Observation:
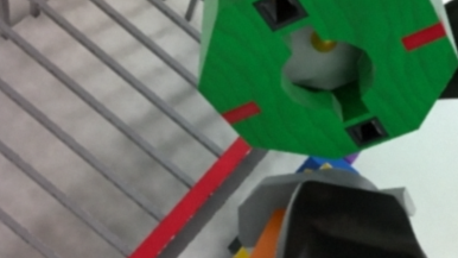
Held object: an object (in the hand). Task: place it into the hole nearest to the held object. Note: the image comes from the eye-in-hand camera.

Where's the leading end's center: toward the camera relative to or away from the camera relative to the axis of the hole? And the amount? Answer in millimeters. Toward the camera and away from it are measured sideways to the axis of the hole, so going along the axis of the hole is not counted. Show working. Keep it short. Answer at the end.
Leading end at (343, 201), hole at (327, 76)
Gap along the axis ≈ 39.8 mm
Pushed straight in, it lands at (330, 82)
Its miss has a component of 6.0 px away from the camera
Scale that way ≈ 2.65 px/mm
Offset = 6.0 / 2.65 = 2.3 mm
Final answer: 2.3 mm away
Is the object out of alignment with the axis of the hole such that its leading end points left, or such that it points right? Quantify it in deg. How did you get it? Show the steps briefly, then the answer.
Leading end at (343, 201)
10 mm back along its center line: (330, 231)
If it were straight, that would be at (347, 237)
The difference has a component of 16.8 px left
At about 4.46 px/mm, that's 16.8 / 4.46 = 3.8 mm
Its tail end leans asin(3.8 / 10) = 22° that way, so its leading end points right
Final answer: 22° right
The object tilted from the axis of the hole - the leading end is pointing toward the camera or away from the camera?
away
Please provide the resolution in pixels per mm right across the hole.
3.7
